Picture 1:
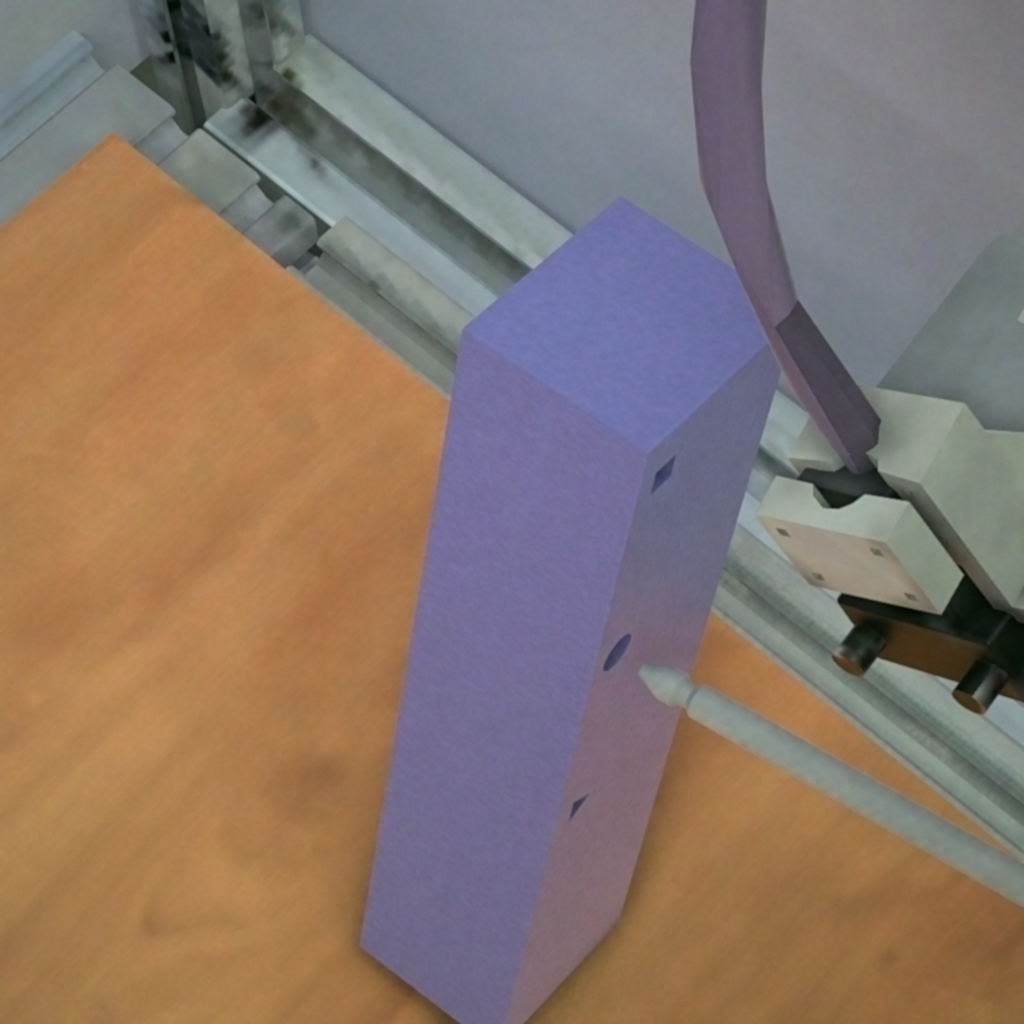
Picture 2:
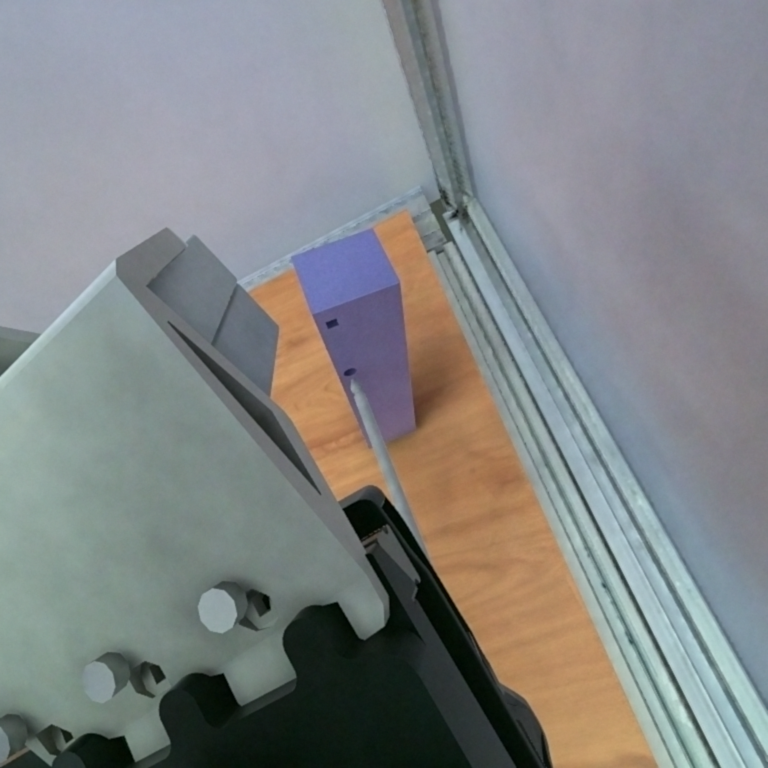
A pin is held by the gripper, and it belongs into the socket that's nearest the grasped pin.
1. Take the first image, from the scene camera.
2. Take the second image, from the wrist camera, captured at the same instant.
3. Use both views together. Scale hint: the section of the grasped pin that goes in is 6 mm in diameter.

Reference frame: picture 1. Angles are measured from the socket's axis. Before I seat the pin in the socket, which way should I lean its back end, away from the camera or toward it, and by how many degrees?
Away from the camera, by 8 degrees.
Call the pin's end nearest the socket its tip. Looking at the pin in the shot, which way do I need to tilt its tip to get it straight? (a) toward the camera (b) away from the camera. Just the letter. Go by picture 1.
a
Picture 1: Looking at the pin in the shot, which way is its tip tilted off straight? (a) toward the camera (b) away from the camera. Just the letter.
b
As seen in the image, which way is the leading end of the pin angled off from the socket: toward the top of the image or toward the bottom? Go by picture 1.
bottom
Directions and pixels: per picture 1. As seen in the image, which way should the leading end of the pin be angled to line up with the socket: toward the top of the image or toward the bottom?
top
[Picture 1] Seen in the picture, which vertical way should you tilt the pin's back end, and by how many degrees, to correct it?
Down, 5°
